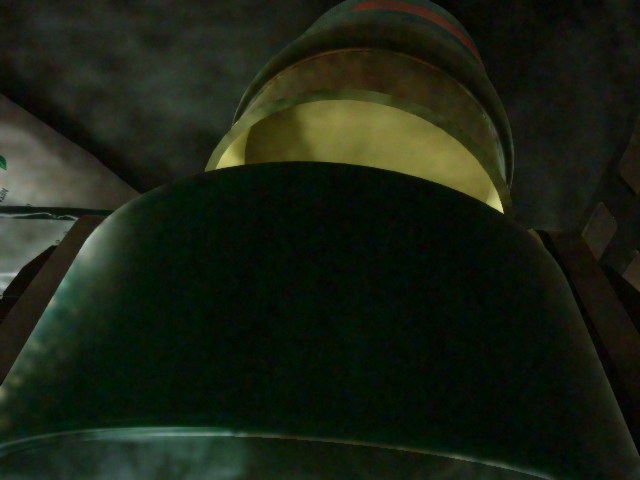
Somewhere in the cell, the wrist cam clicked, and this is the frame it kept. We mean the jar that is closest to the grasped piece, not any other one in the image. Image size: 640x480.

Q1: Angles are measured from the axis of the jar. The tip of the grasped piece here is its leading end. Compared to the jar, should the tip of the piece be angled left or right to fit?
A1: Right.

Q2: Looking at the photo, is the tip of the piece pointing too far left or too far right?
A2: It's pointing too far left.

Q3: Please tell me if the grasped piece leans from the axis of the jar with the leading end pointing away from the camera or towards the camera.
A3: Towards

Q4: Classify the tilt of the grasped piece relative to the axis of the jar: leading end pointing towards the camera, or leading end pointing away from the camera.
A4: Towards

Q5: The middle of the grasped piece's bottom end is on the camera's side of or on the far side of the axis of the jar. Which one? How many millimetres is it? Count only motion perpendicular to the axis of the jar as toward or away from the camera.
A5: Camera's side, 1 mm

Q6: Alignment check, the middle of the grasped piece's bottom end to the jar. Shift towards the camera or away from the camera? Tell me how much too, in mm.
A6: Away, 1 mm

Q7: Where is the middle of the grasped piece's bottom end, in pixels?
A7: (316, 354)

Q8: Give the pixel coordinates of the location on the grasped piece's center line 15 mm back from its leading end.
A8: (308, 465)

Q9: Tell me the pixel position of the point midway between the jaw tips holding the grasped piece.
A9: (323, 257)

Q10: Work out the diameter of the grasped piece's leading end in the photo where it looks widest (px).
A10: 501 px

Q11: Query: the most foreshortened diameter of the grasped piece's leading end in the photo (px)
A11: 276 px

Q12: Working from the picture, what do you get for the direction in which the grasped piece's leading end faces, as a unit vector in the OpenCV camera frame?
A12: [0.06, -0.71, 0.70]

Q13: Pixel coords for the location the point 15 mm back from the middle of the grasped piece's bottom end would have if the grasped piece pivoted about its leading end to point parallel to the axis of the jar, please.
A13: (290, 458)

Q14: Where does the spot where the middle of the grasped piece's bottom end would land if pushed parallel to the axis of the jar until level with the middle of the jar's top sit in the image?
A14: (344, 241)
